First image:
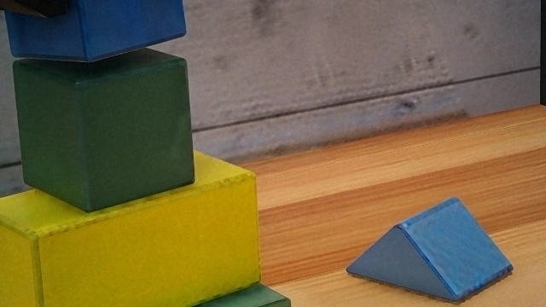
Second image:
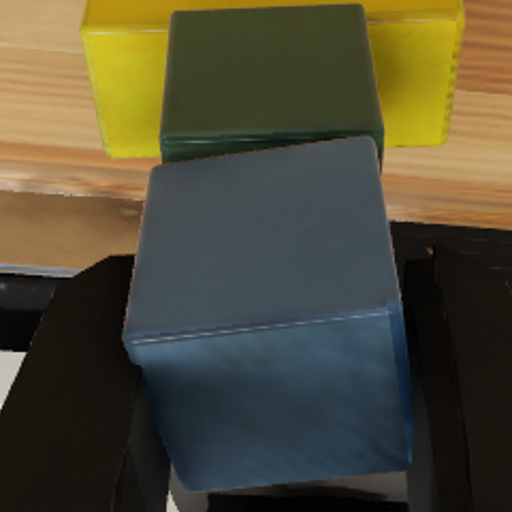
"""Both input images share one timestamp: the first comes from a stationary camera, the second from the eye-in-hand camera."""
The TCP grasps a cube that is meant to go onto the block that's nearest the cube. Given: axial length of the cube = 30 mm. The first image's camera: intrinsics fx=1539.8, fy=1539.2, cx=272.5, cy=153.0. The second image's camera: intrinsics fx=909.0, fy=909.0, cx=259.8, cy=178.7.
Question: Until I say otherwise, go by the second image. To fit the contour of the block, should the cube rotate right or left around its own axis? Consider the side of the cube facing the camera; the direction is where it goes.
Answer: Right

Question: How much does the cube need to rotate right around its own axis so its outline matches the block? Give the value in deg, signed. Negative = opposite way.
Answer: 8

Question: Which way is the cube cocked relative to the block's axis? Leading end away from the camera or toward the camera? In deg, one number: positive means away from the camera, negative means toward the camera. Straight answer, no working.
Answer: 6

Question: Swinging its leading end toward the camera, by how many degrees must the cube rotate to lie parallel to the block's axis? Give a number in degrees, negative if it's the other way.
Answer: 6

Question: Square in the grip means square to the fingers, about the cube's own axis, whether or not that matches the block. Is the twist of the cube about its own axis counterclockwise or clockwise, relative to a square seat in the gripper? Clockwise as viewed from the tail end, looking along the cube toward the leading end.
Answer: Counterclockwise

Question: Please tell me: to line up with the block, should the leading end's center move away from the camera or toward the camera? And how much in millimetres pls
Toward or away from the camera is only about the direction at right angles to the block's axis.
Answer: Toward, 0.4 mm

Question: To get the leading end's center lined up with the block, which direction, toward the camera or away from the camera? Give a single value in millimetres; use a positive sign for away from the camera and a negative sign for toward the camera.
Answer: -0.4

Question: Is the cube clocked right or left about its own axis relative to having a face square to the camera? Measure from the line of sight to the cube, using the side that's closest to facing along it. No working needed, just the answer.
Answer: Left
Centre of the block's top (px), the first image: (98, 58)
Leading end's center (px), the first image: (99, 47)
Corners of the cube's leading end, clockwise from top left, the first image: (9, 58), (109, 32), (190, 36), (88, 63)
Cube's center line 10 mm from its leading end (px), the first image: (92, 3)
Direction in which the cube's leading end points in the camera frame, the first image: [0.12, 0.96, 0.23]
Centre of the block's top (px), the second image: (275, 214)
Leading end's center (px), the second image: (277, 230)
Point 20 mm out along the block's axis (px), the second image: (279, 333)
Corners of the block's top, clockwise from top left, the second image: (155, 138), (388, 129), (376, 279), (179, 286)
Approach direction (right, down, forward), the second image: [-0.02, -0.70, 0.72]
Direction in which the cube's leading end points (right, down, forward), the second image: [0.01, -0.62, 0.78]
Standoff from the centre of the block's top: 2.6 mm
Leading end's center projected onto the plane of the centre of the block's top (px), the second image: (277, 216)
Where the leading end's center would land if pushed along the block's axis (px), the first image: (100, 59)

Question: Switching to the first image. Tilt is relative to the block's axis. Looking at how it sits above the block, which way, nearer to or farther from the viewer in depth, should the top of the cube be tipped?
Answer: Toward the viewer

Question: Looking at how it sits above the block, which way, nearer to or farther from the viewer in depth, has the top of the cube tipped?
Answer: Away from the viewer
